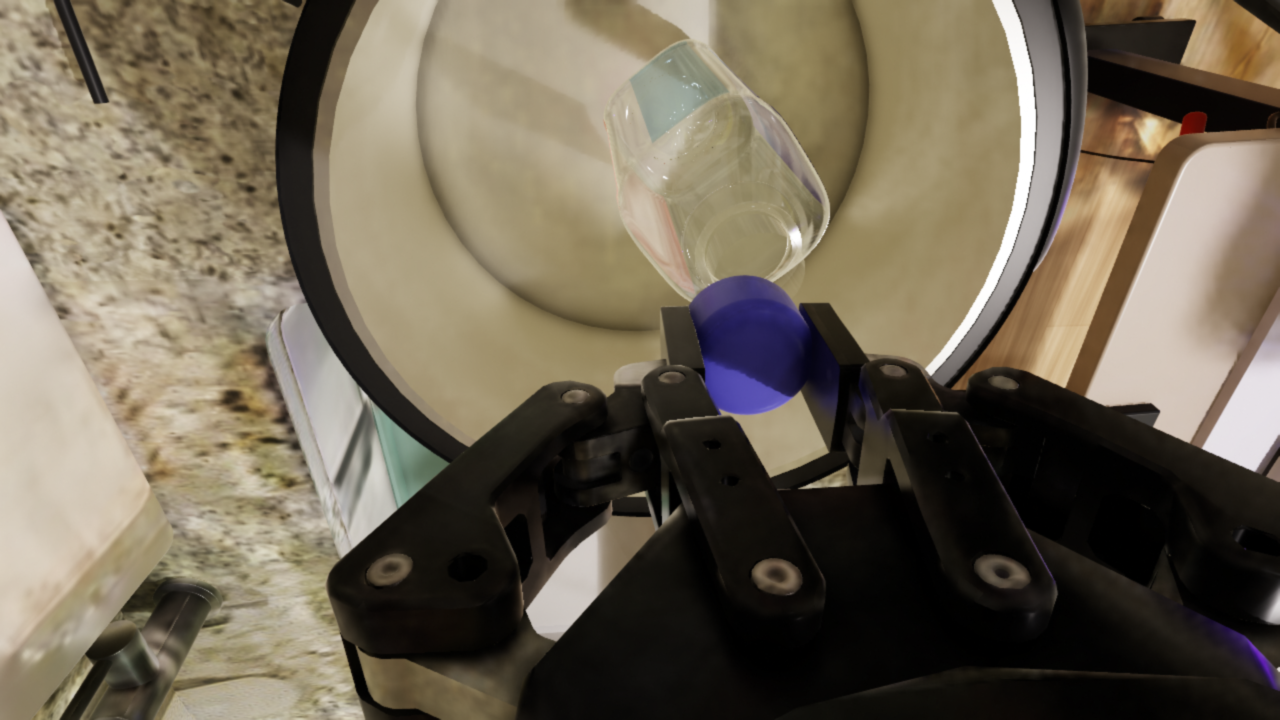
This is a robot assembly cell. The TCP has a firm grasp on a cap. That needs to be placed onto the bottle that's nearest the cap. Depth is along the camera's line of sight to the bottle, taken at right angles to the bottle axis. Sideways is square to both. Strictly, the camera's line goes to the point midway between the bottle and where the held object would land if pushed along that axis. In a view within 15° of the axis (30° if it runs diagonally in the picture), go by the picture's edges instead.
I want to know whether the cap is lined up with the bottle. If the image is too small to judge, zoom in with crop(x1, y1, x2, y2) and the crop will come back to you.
crop(630, 210, 870, 450)
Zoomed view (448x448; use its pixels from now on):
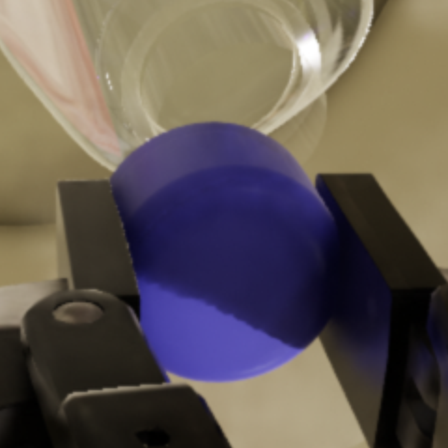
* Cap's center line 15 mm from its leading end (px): (224, 273)
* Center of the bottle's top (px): (242, 122)
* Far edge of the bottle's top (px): (270, 188)
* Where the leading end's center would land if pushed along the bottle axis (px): (181, 171)
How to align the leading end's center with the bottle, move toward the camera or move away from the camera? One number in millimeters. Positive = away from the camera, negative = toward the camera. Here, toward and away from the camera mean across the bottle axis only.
-3.2
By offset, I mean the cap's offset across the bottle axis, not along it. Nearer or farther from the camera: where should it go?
nearer
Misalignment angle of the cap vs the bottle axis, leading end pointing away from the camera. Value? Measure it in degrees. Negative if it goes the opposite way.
8
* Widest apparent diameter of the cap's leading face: 225 px
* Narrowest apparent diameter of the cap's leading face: 200 px
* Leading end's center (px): (203, 227)
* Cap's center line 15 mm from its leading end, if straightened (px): (228, 287)
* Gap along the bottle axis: 16.3 mm
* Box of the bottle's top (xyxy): [156, 42, 327, 197]
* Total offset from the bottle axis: 11.5 mm
